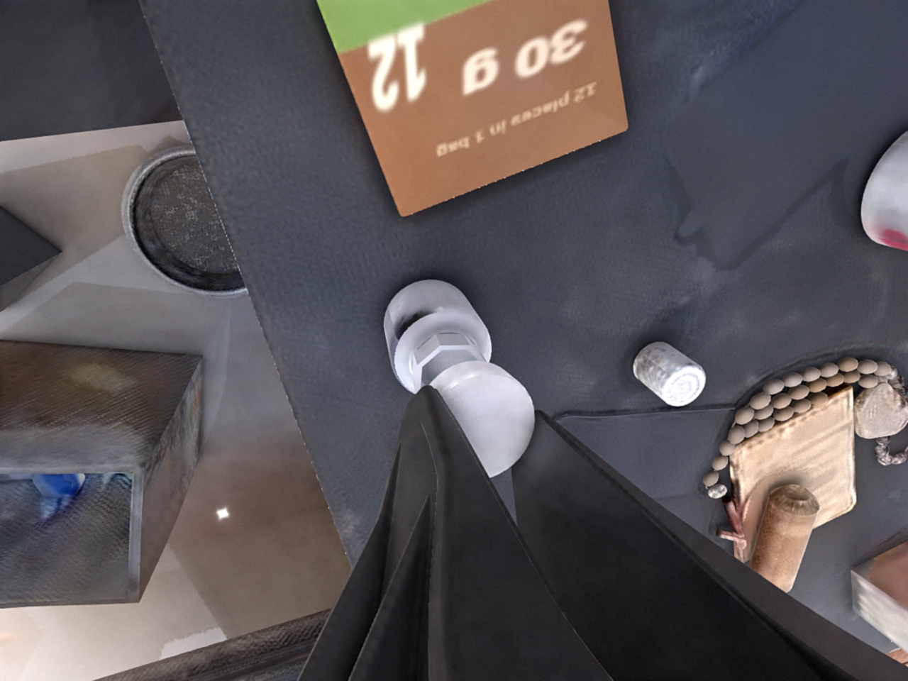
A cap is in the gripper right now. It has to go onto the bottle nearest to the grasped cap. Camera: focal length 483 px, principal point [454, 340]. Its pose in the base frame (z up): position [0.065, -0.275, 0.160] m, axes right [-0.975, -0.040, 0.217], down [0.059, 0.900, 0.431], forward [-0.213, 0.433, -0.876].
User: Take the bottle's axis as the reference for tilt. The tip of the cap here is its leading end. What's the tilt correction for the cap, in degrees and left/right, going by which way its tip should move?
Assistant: 7.5° right

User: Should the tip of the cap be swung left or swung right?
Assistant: It should be swung right.

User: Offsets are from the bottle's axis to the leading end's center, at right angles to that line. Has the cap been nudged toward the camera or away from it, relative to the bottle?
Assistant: Toward it

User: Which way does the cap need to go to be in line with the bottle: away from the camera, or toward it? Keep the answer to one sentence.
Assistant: It needs to go away from the camera.

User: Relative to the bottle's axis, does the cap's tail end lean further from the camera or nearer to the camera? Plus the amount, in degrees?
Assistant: Nearer, 8.6°

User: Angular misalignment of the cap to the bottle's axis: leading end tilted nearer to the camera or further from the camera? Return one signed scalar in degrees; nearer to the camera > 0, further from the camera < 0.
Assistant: -8.6

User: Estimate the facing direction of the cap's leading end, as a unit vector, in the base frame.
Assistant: [0.06, 0.19, -0.98]

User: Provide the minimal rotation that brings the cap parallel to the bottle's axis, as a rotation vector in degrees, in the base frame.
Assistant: [-11, 4, 0]

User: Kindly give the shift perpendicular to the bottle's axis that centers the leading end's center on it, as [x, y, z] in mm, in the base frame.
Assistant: [0.2, 1.0, 0.0]

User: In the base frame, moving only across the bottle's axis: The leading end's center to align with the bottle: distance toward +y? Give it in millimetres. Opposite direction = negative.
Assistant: 1
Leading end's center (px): [468, 410]
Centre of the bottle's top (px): [452, 377]
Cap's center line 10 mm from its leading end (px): [482, 427]
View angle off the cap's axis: 29.4°
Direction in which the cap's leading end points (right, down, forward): [-0.28, -0.25, 0.93]
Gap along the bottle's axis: 18 mm
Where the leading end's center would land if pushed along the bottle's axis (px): [452, 374]
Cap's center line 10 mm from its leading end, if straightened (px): [479, 434]
